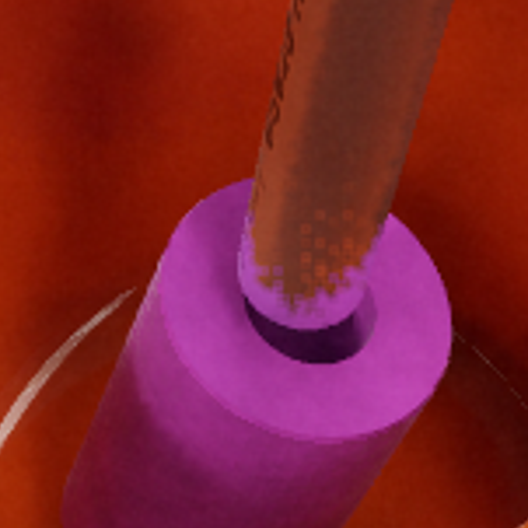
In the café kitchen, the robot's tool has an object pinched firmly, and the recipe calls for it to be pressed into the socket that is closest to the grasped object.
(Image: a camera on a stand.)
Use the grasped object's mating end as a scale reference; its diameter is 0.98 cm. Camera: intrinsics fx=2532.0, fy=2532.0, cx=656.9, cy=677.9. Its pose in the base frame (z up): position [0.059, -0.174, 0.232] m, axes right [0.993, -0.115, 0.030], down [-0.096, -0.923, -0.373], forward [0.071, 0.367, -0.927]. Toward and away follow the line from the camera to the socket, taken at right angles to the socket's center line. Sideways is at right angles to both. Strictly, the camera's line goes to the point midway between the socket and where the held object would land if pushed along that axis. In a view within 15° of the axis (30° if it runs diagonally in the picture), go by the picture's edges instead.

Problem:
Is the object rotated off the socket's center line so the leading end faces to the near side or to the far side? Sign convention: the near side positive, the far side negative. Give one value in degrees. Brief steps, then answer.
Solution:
If it were straight, the object would be seen about 34° from end-on
It's seen about 29° from end-on
Its rear end leans 34 - 29 = 5° to the near side, so its leading end points to the far side
=> -5

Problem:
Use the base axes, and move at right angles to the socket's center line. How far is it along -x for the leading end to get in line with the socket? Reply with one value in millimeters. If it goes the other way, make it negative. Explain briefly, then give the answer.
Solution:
Move right ≈ 1.6 mm, along [0.83, -0.46, -0.32]
Move to the far side ≈ 1.9 mm, along [0.44, 0.89, -0.14]
x: 1.6 × 0.83 + 1.9 × 0.44 = 2.2 mm
=> -2.2

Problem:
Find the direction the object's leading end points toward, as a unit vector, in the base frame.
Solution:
[-0.21, 0.06, -0.98]

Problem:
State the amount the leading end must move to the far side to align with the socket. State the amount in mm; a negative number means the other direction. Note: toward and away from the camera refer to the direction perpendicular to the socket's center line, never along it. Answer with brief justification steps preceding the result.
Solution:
Leading end at (301, 276), socket at (310, 303)
Gap along the axis ≈ 5.6 mm
Pushed straight in, it lands at (282, 311)
Its miss has a component of 20.7 px to the near side
Scale that way ≈ 10.75 px/mm
Offset = 20.7 / 10.75 = 1.9 mm
=> 1.9

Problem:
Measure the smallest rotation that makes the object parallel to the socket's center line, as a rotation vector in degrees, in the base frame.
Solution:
[-2, 8, 1]

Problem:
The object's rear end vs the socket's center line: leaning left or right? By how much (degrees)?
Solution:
left, 6°

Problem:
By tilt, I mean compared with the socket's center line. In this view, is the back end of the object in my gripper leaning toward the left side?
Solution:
Yes

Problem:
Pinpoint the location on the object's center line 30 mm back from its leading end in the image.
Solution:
(357, 55)

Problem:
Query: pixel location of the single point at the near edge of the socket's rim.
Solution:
(283, 354)

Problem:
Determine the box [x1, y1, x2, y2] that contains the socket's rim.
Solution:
[243, 243, 376, 364]

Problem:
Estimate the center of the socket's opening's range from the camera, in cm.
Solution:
20.2 cm

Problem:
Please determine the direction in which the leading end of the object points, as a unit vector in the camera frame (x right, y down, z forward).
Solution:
[-0.25, 0.33, 0.91]

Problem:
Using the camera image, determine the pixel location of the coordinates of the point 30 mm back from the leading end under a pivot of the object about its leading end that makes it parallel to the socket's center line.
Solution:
(420, 50)
